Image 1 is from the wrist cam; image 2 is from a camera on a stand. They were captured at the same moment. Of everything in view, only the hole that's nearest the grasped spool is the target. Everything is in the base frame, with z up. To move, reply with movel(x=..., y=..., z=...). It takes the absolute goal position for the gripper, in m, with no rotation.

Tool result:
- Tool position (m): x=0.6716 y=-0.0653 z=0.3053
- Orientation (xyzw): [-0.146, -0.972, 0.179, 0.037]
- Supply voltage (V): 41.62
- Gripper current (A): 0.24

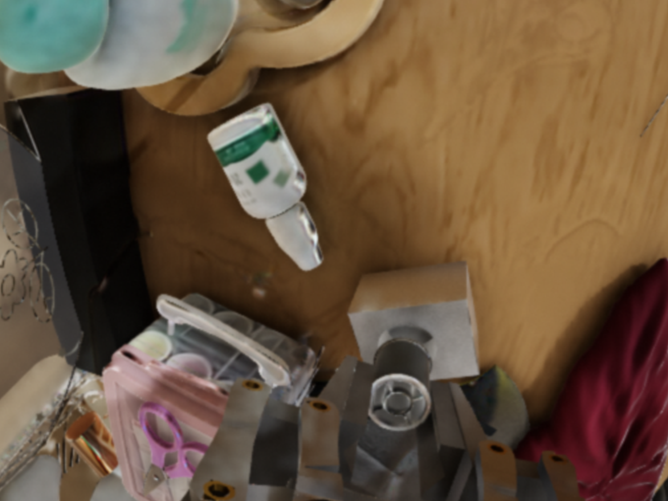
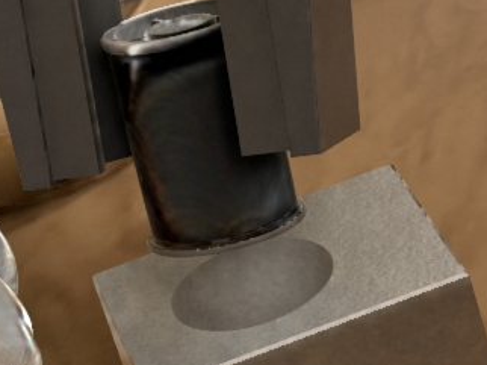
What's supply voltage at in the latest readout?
41.62 V
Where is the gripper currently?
x=0.6716 y=-0.0653 z=0.3053
